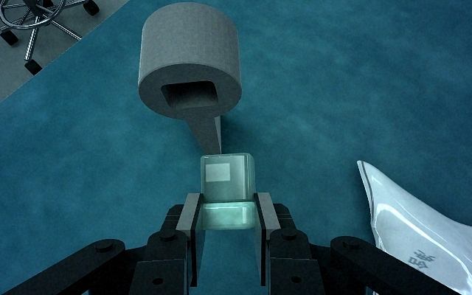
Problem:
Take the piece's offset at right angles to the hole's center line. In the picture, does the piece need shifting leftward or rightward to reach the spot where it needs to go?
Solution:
It needs shifting leftward.
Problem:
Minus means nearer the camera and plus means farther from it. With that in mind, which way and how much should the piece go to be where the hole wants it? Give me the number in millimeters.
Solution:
-2.0 mm
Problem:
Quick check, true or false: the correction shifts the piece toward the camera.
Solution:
True
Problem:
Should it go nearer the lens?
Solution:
Yes
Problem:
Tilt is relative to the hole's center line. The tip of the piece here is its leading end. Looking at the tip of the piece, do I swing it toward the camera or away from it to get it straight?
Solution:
Away
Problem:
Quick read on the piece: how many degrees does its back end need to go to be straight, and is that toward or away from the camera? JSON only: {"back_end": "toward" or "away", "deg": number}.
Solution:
{"back_end": "toward", "deg": 14}
